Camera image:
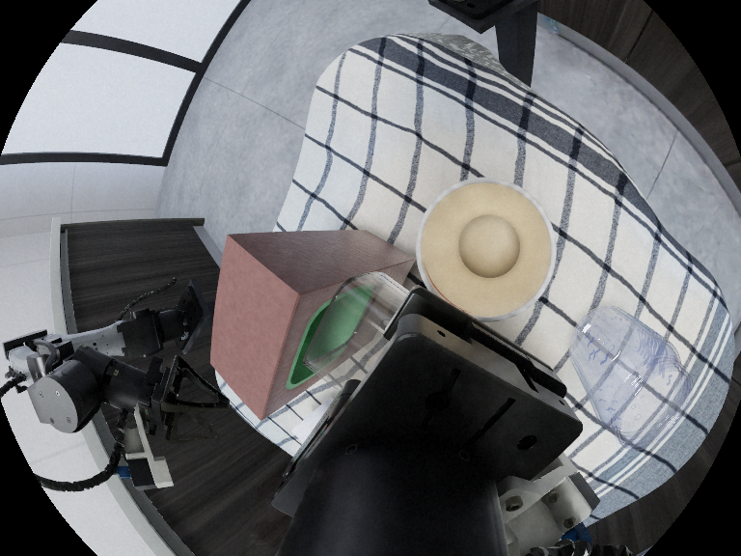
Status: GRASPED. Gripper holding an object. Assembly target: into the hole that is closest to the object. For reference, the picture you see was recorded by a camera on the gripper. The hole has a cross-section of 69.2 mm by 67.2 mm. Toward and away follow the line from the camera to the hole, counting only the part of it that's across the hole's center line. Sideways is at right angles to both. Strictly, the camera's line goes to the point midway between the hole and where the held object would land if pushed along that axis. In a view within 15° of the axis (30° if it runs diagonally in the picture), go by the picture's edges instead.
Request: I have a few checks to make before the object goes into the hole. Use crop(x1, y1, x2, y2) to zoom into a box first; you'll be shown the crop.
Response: crop(210, 210, 470, 470)
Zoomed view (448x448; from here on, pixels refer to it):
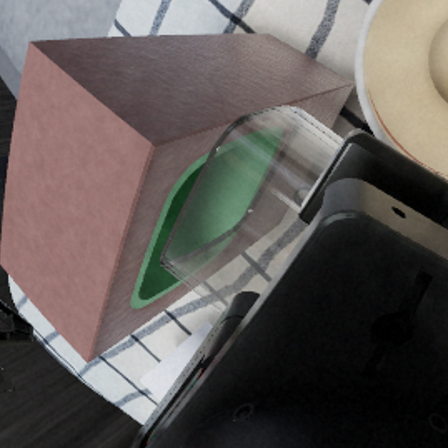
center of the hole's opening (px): x=210, y=217
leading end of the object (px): x=235, y=184
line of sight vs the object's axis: 72°
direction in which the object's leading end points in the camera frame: [-0.79, -0.53, 0.32]
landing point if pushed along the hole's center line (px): x=228, y=179
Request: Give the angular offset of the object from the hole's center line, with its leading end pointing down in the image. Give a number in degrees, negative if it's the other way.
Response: -1
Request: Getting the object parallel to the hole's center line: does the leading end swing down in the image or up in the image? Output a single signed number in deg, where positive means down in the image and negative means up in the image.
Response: 1
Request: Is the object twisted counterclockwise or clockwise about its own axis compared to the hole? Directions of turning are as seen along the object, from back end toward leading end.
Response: clockwise
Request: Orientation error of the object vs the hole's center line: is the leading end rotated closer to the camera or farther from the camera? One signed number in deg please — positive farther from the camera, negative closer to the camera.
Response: 0
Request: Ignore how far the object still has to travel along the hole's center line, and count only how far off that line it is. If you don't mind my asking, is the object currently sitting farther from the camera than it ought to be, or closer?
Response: closer
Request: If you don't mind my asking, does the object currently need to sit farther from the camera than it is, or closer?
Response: farther
